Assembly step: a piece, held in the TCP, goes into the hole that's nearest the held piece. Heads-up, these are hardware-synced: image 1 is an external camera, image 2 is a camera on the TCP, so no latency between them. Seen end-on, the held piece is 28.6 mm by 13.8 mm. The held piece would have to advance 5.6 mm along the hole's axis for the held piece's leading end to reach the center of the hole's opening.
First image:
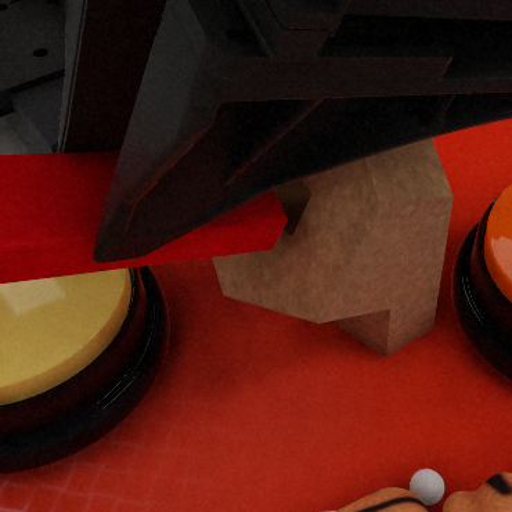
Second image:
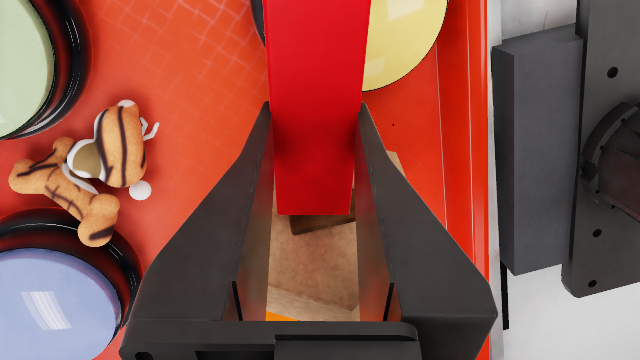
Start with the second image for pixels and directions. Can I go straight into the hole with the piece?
Not yet. Tilt the piece's back end 7° left and 9° to the near side, pivoting on its leading end. Twist it 11° counterclockwise, as seen from its back end. Shift the piece 4.2 mm right and 1.2 mm to the near side. Then push it straight in.

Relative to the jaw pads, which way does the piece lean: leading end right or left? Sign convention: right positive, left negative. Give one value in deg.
0

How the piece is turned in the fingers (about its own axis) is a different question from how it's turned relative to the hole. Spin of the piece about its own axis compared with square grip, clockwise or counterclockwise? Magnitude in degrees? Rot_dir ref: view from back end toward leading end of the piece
Counterclockwise, 1°

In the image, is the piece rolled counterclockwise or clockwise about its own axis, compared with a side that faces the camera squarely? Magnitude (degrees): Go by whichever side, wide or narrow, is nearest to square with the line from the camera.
Counterclockwise, 1°
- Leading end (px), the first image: x=262, y=197
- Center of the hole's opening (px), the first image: x=272, y=184
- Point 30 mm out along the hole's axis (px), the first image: x=182, y=186
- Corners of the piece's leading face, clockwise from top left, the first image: x=251, y=144, x=290, y=219, x=274, y=251, x=236, y=177
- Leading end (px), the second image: x=313, y=203
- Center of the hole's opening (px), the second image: x=324, y=211
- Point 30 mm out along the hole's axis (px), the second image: x=319, y=168
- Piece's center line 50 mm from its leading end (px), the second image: x=314, y=102
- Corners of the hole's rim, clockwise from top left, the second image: x=285, y=203, x=355, y=187, x=365, y=219, x=292, y=236
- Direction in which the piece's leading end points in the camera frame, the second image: [-0.02, 0.69, 0.72]
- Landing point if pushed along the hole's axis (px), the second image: x=314, y=210
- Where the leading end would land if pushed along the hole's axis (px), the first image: x=277, y=196
